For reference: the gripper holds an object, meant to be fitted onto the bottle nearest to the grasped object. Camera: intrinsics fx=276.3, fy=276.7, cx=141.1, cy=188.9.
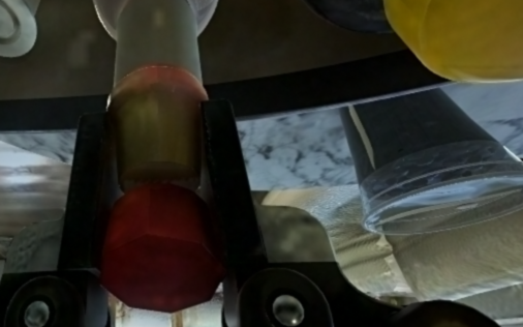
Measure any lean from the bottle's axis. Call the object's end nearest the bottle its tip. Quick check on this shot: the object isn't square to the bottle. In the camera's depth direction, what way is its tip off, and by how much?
Away from the camera, 24°
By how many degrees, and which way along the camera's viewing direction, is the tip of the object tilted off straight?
24° away from the camera
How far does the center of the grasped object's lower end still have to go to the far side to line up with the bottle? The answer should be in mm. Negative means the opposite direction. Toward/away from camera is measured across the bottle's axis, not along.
-6.7
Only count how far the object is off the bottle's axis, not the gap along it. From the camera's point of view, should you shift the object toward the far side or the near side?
The near side
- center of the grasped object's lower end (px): x=160, y=224
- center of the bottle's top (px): x=159, y=185
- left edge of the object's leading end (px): x=109, y=225
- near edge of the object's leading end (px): x=159, y=182
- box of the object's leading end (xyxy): [109, 183, 212, 258]
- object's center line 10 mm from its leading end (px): x=160, y=259
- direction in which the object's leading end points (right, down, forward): [0.05, -0.59, 0.80]
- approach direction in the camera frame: [0.02, -0.87, 0.49]
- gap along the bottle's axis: 6.6 mm
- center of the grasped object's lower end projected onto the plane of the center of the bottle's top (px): x=159, y=199
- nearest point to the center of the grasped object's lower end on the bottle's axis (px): x=159, y=212
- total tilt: 24°
